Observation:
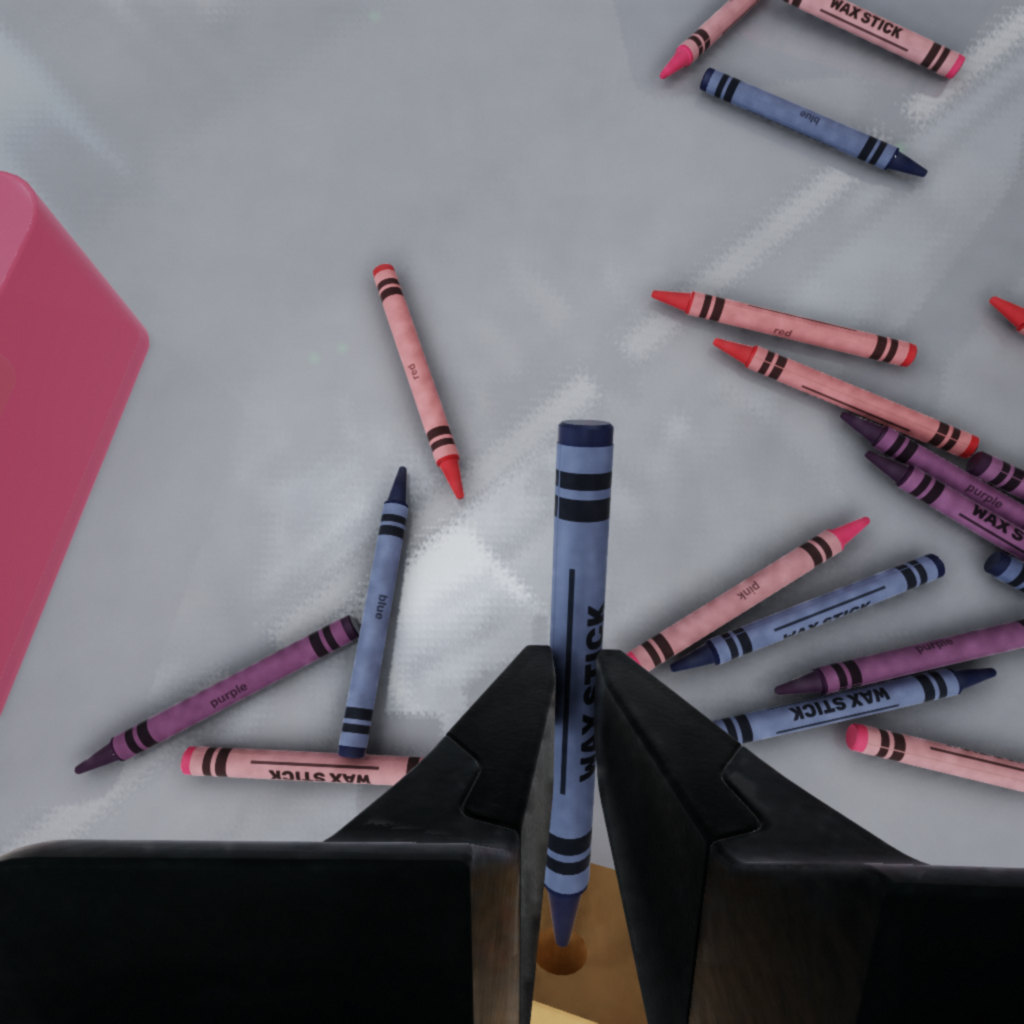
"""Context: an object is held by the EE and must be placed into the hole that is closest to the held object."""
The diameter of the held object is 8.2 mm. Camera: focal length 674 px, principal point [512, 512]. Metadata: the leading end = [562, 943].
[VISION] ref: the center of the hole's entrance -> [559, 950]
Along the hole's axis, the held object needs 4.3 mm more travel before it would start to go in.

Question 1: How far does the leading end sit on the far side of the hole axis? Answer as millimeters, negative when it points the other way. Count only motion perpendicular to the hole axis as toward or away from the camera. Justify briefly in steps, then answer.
Leading end at [562, 943], hole at [559, 950]
Gap along the axis ≈ 4.3 mm
Pushed straight in, it lands at [561, 962]
Its miss has a component of 11.8 px nearer to the camera
Scale that way ≈ 4.84 px/mm
Offset = 11.8 / 4.84 = 2.4 mm
Answer: -2.4
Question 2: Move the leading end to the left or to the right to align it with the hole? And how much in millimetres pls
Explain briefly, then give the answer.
Leading end at [562, 943], hole at [559, 950]
Gap along the axis ≈ 4.3 mm
Pushed straight in, it lands at [561, 962]
Its miss has a component of 2.0 px to the right
Scale that way ≈ 5.53 px/mm
Offset = 2.0 / 5.53 = 0.4 mm
Answer: 0.4 mm left
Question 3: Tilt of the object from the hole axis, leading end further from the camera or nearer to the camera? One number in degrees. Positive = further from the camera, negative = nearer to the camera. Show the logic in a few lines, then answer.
If it were straight, the object would be seen about 43° from end-on
It's seen about 43° from end-on
Its tail end leans 43 - 43 = 0°
Answer: 0
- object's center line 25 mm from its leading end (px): [567, 823]
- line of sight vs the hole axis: 43°
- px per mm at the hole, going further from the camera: 4.7
